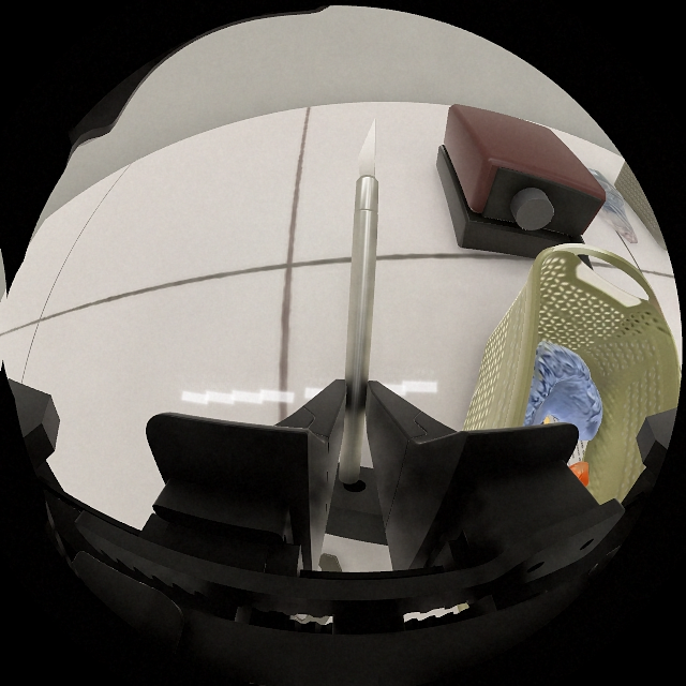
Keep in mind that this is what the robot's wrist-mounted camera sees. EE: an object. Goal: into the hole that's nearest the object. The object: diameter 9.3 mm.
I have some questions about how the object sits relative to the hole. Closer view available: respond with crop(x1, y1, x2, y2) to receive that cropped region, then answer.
crop(300, 410, 410, 520)
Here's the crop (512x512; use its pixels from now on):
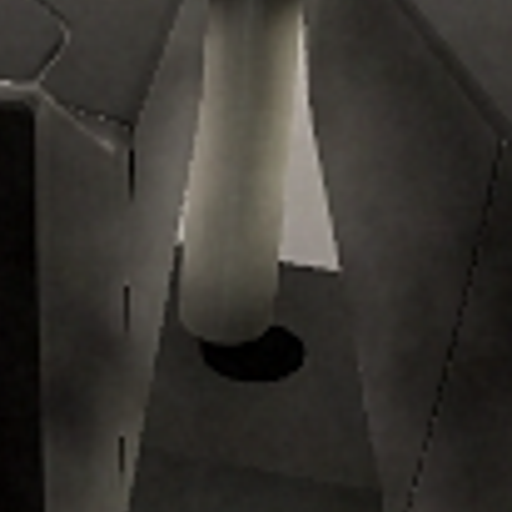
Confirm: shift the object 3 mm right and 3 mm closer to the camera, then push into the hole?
Yes. It's already straight, so go ahead.
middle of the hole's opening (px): (252,350)
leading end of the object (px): (225,321)
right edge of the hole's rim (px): (306,354)
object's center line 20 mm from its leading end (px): (238,153)
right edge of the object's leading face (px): (272,325)
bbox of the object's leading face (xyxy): [178, 294, 271, 350]
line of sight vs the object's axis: 52.5°
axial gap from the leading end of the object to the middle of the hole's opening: 1 mm
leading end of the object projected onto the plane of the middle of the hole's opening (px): (224,332)
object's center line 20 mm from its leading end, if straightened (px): (240,150)
